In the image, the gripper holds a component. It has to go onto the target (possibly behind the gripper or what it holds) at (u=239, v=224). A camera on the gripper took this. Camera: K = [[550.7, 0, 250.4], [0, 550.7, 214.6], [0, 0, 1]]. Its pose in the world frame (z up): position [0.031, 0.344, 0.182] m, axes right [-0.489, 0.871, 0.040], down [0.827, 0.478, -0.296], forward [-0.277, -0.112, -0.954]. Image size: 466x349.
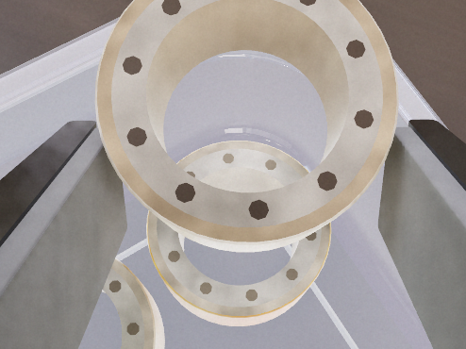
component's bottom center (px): (245, 128)
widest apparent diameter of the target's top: 187 px
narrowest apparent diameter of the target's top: 177 px
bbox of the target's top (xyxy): [145, 139, 332, 317]
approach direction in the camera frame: [-0.04, 0.30, 0.95]
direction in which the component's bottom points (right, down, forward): [-0.03, 0.12, 0.99]
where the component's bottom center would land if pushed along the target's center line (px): (241, 195)
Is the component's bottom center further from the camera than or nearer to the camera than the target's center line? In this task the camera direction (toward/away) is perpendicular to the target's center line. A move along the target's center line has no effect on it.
further
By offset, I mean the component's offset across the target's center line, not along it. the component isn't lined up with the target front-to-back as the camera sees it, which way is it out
back, away from the camera
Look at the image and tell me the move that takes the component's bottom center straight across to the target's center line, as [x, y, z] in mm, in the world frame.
[5.9, 3.0, 0.0]
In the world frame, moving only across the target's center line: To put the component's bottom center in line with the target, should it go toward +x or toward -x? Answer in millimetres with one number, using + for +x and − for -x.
5.9
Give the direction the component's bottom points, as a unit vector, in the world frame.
[-0.16, -0.08, -0.98]
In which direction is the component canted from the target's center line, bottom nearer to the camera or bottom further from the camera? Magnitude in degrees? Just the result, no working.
further, 10.4 deg
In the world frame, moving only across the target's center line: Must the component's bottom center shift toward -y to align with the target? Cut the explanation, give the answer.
no
